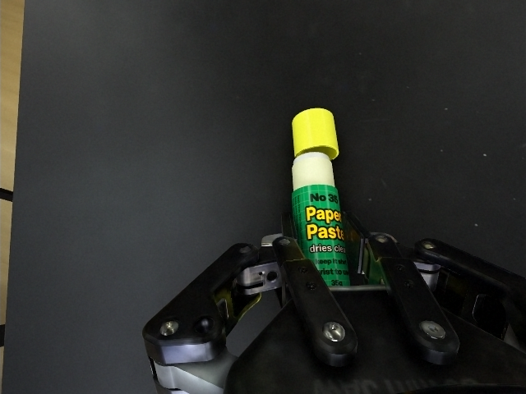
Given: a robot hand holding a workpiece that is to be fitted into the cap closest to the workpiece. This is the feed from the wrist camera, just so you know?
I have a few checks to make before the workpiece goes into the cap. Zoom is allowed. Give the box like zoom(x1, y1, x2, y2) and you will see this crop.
zoom(160, 90, 380, 310)
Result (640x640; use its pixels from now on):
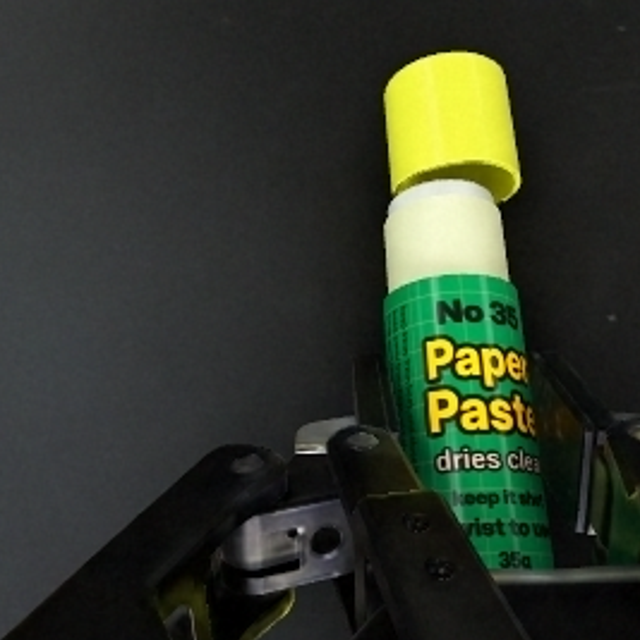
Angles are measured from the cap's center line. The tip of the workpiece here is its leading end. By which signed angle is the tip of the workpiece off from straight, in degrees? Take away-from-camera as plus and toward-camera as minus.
+4°
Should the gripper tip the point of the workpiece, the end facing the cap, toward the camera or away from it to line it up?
Toward the camera
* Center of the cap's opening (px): (455, 191)
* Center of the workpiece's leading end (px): (439, 205)
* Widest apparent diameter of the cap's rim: 118 px
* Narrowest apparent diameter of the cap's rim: 50 px
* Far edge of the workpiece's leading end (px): (443, 228)
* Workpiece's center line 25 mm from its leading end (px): (449, 302)
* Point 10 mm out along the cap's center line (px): (460, 229)
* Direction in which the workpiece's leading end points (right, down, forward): [-0.02, -0.93, 0.37]
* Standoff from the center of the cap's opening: 3.9 mm
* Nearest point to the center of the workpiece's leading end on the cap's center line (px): (457, 206)
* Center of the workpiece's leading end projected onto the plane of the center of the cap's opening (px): (438, 190)
